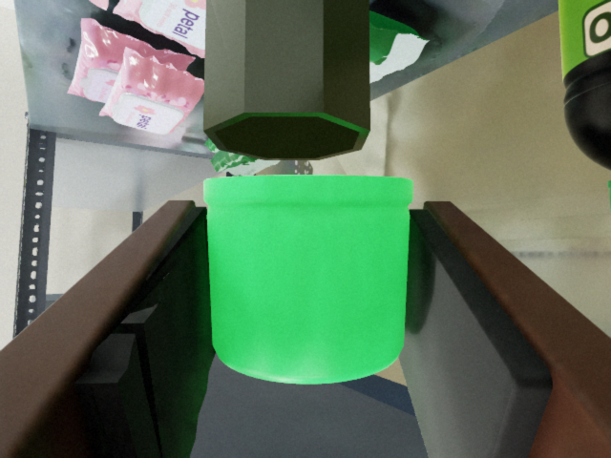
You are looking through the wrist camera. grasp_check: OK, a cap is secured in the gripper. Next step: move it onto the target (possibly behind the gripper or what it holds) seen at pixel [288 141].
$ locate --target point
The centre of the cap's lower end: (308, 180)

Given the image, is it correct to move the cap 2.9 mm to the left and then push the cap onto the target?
Not yet. Swing the cap's rear end 8° toward the viewer, pivoting on its leading end. Then make that move, and push it straight on.
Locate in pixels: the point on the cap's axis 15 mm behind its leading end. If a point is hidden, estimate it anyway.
(308, 280)
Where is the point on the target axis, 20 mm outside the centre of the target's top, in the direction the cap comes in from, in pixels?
(288, 275)
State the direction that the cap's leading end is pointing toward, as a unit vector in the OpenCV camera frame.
[0.00, -1.00, -0.08]
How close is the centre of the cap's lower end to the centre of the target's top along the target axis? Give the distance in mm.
6.0 mm
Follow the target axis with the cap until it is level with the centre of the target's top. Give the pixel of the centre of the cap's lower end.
(308, 141)
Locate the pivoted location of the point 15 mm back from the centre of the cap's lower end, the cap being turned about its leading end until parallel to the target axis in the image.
(308, 282)
